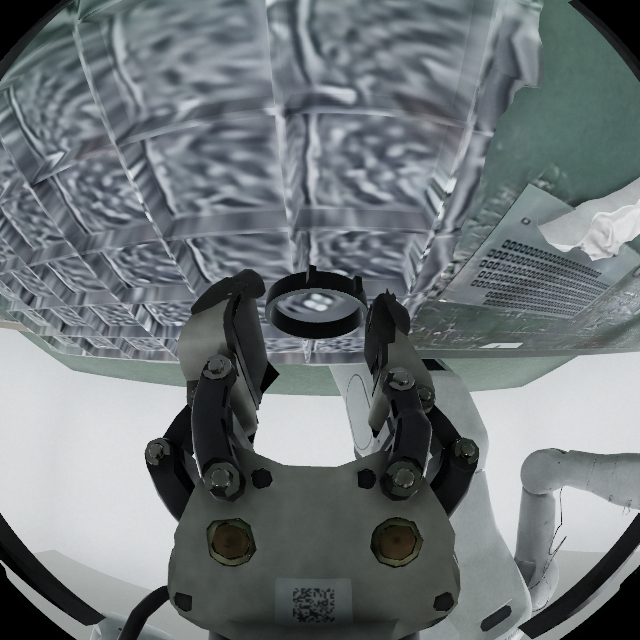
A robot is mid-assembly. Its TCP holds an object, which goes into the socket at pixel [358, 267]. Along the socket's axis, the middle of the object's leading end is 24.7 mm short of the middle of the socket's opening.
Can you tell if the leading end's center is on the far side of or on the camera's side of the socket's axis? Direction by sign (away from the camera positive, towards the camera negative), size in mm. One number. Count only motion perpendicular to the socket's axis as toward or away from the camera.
-9.8
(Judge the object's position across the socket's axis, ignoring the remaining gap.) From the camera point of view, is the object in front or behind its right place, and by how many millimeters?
In front, 9.8 mm
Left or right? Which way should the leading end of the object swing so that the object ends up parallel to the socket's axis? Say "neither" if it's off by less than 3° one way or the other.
neither
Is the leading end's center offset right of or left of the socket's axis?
Left
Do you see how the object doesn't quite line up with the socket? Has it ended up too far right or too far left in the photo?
It's ended up too far left.
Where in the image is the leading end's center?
(316, 297)
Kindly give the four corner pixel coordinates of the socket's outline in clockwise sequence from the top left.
(294, 231), (429, 234), (404, 296), (301, 296)
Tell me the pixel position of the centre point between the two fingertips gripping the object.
(316, 304)
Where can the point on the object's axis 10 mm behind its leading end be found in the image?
(316, 315)
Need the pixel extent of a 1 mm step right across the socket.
1.8
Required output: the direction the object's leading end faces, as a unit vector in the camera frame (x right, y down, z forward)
[0.01, -0.88, 0.48]
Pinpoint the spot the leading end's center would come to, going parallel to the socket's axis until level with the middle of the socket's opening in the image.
(316, 258)
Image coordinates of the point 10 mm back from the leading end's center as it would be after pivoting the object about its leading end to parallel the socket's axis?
(316, 315)
